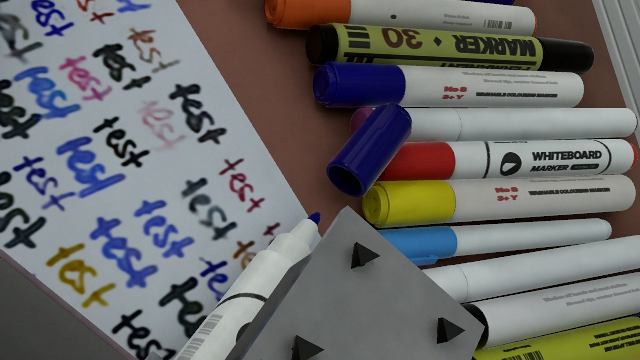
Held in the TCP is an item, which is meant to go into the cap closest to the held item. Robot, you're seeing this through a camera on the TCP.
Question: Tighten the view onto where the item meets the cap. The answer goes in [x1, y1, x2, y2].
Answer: [230, 150, 400, 320]
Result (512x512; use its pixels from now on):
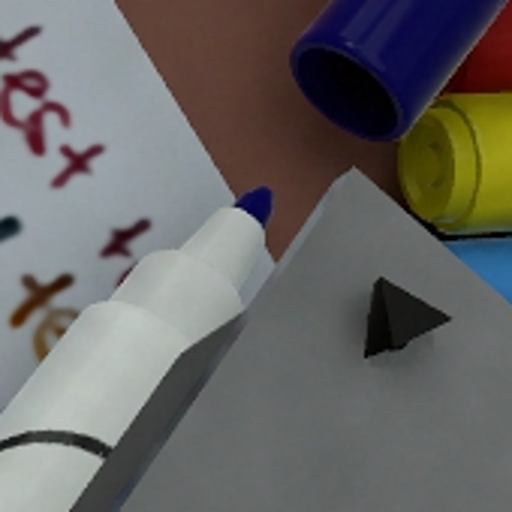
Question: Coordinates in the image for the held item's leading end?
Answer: (269, 189)
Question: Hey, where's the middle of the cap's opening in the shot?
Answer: (346, 93)
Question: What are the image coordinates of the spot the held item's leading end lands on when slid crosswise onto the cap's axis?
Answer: (269, 188)
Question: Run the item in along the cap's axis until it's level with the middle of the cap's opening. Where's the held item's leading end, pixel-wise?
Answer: (346, 93)
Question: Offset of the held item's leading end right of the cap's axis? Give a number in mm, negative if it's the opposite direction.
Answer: 0
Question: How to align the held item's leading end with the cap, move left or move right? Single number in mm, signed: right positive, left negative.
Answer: 0
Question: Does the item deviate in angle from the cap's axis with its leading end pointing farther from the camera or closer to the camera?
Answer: Farther
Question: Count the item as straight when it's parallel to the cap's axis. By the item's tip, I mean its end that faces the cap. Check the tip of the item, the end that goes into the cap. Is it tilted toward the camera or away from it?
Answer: Away from it
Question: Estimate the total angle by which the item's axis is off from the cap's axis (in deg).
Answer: 13.7
